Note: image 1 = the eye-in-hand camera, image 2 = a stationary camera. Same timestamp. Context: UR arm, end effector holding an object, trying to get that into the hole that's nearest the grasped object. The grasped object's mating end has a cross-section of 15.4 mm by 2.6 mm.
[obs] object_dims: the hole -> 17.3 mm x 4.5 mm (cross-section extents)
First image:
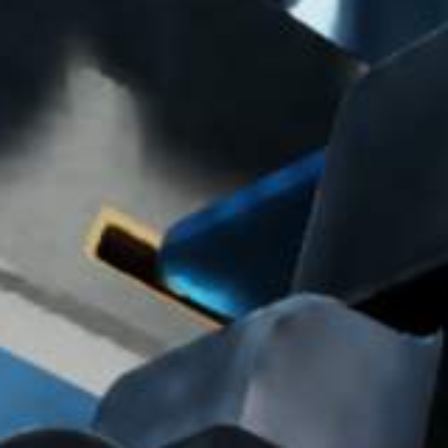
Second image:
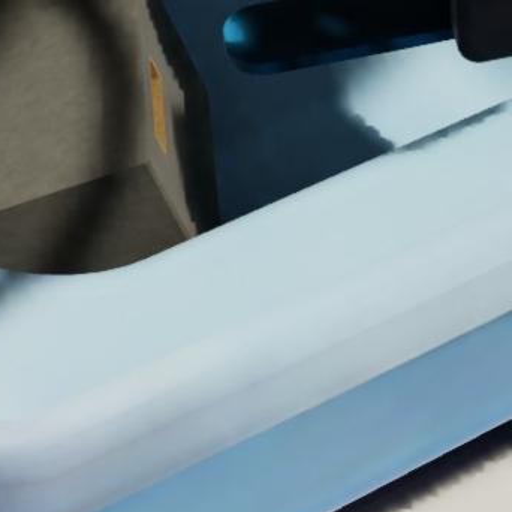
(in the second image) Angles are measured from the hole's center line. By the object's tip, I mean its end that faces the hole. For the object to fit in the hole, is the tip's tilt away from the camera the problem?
No

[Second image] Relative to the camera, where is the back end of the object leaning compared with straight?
Away from the camera

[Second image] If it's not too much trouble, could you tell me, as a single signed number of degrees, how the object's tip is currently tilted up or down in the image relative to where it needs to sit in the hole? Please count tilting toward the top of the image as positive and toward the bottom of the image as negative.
+8°

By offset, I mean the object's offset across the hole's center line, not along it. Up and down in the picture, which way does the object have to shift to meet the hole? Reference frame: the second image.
Down

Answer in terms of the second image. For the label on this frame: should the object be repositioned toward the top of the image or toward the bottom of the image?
Bottom

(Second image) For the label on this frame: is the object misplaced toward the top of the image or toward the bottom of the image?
Top
